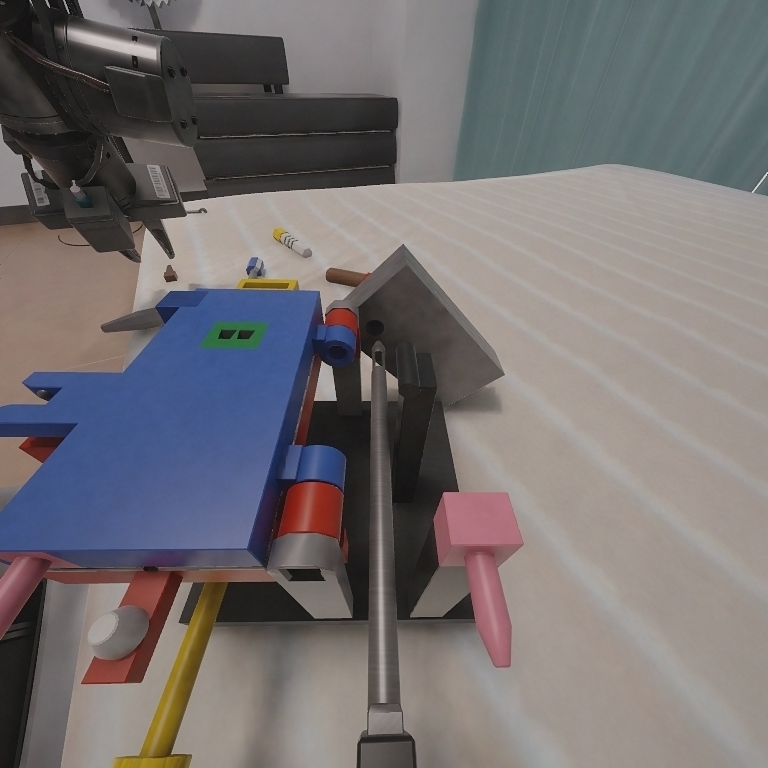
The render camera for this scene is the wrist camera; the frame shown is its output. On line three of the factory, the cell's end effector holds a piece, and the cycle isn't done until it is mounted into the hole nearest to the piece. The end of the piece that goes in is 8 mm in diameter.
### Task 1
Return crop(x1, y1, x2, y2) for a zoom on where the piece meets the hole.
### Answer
crop(320, 300, 420, 400)
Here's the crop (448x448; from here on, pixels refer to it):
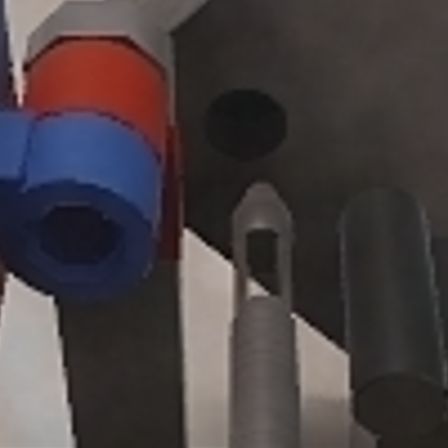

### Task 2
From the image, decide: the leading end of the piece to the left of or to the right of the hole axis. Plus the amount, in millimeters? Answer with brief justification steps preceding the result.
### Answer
Leading end at (261, 192), hole at (245, 125)
Gap along the axis ≈ 16.4 mm
Pushed straight in, it lands at (261, 122)
Its miss has a component of 16.1 px to the right
Scale that way ≈ 6.95 px/mm
Offset = 16.1 / 6.95 = 2.3 mm
=> 2.3 mm right

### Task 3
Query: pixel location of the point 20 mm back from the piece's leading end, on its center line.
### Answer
(262, 286)

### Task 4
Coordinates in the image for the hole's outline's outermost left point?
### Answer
(202, 124)

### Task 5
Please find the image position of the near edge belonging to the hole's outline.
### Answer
(245, 88)

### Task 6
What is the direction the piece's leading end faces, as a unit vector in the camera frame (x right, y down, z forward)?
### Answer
[-0.02, -0.68, 0.73]

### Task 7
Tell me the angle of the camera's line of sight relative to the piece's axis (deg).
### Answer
35

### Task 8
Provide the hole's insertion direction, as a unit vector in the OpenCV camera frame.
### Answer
[-0.01, -0.71, 0.70]

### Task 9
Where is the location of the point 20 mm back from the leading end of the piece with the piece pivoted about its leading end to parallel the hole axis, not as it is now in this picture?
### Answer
(261, 291)
